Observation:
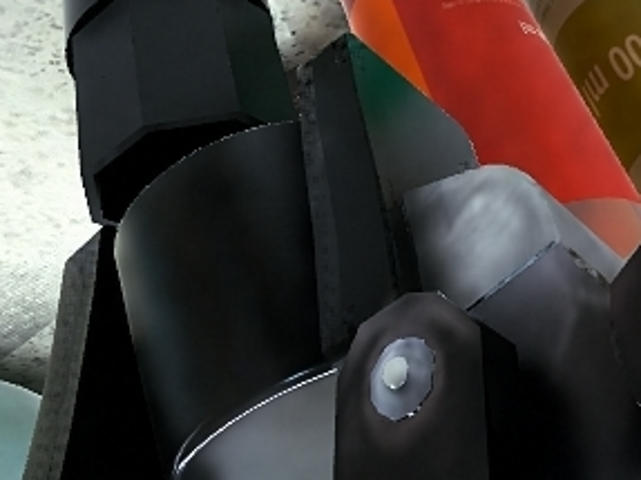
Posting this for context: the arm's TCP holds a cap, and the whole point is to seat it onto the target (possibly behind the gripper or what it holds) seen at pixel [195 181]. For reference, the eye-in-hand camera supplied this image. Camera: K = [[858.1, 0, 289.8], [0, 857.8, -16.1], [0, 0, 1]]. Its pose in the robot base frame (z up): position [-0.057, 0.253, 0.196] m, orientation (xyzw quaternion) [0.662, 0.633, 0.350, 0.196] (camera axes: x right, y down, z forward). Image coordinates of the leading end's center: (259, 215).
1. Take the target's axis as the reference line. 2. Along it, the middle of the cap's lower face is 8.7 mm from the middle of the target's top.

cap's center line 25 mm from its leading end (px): (330, 435)
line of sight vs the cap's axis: 60°
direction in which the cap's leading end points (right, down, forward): [-0.30, -0.66, 0.69]
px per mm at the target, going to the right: 8.0
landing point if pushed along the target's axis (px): (245, 152)
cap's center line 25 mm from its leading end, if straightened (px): (308, 444)
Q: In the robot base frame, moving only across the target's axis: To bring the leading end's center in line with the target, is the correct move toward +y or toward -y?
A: -y
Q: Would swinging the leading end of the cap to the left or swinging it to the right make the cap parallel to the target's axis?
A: right
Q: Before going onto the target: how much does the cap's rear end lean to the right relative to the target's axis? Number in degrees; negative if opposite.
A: 5
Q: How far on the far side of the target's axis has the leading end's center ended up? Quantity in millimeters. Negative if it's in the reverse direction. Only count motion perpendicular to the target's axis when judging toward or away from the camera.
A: -4.1
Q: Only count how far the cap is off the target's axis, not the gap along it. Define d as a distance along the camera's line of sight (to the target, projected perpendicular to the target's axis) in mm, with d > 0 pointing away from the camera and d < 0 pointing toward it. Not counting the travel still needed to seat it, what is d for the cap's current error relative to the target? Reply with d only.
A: -4.1
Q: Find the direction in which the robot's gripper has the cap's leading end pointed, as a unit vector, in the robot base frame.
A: [0.04, -0.09, -1.00]
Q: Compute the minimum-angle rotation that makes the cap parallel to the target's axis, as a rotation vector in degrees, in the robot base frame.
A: [5, 2, 0]
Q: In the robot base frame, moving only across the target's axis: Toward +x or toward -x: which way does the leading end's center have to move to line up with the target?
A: +x
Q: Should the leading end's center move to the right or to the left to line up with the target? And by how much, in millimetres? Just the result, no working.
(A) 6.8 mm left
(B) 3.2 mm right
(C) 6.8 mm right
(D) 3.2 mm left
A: A
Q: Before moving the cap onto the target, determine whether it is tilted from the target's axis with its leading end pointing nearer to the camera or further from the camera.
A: further
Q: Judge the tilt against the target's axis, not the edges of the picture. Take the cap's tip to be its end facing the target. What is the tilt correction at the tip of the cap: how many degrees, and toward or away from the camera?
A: 2° toward the camera
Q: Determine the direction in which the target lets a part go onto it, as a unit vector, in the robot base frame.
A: [0.00, 0.00, -1.00]
